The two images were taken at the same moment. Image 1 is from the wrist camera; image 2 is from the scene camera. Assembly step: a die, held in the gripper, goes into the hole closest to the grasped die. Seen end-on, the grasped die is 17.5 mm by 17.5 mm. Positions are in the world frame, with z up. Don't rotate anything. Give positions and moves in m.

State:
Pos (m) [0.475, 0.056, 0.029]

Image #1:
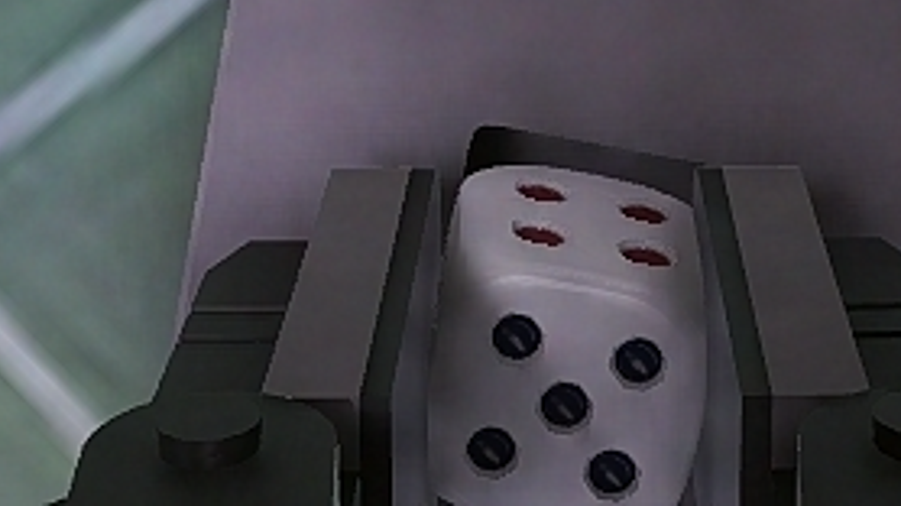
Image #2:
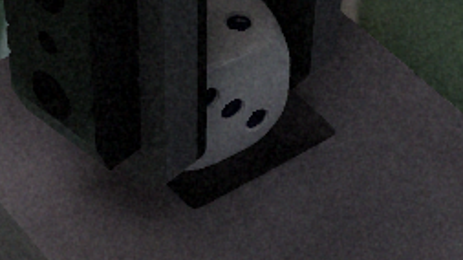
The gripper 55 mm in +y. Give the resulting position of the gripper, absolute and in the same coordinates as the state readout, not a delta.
[0.475, 0.111, 0.029]
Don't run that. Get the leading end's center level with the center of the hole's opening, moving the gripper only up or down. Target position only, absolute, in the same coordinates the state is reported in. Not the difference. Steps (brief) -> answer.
Now at [0.475, 0.056, 0.029]
Move by [0.000, 0.000, -0.001]
x: 0.475 + 0.000 = 0.475
y: 0.056 + 0.000 = 0.056
z: 0.029 - 0.001 = 0.028
So: [0.475, 0.056, 0.028]
